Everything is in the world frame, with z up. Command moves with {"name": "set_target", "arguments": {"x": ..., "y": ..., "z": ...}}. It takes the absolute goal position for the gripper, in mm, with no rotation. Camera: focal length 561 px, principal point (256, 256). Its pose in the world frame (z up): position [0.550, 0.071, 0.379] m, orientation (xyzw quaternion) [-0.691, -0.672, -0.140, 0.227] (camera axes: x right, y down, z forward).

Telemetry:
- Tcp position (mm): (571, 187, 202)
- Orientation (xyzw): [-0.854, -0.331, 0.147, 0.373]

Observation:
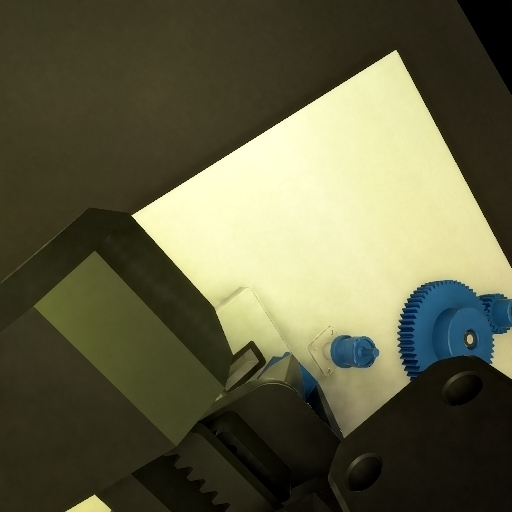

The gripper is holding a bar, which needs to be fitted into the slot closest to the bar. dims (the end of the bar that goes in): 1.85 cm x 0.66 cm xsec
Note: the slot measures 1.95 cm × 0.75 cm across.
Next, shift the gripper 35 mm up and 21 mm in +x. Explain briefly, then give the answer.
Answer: Now at (571, 187, 202)
Move by (21, 0, 35)
x: 571 + 21 = 592
y: 187 + 0 = 187
z: 202 + 35 = 237
Answer: {"name": "set_target", "arguments": {"x": 592, "y": 187, "z": 237}}
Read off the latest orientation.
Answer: [-0.854, -0.331, 0.147, 0.373]
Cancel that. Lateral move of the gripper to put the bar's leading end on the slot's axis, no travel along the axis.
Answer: {"name": "set_target", "arguments": {"x": 567, "y": 183, "z": 202}}
